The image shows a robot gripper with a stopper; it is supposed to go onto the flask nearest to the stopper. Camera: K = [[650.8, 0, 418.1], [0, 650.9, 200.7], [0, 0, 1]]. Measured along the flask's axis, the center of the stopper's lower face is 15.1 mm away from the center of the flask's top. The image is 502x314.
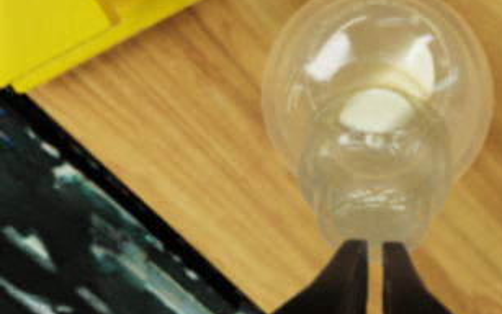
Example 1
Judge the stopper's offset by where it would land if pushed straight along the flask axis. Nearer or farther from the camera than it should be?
farther
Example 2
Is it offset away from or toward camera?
Away
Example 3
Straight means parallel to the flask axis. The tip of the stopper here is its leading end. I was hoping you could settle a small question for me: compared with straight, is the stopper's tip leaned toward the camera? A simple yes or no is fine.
Yes
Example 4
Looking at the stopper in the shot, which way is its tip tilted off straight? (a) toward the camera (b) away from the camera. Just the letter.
a
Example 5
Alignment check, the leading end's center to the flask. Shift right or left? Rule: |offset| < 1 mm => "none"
none
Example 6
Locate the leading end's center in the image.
[376, 147]
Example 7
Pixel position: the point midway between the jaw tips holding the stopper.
[376, 234]
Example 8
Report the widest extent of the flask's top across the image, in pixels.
105 px
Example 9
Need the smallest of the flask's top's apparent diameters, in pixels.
101 px
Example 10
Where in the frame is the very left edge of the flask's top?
[324, 127]
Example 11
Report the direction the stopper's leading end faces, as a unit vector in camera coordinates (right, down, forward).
[-0.02, -0.69, 0.72]
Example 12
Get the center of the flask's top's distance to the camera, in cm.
18.3 cm
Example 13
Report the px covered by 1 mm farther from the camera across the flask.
3.5
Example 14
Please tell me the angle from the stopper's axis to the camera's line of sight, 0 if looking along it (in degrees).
39°
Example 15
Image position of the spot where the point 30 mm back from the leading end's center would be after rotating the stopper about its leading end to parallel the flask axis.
[375, 190]
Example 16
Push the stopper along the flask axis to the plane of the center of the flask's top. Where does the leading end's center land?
[377, 131]
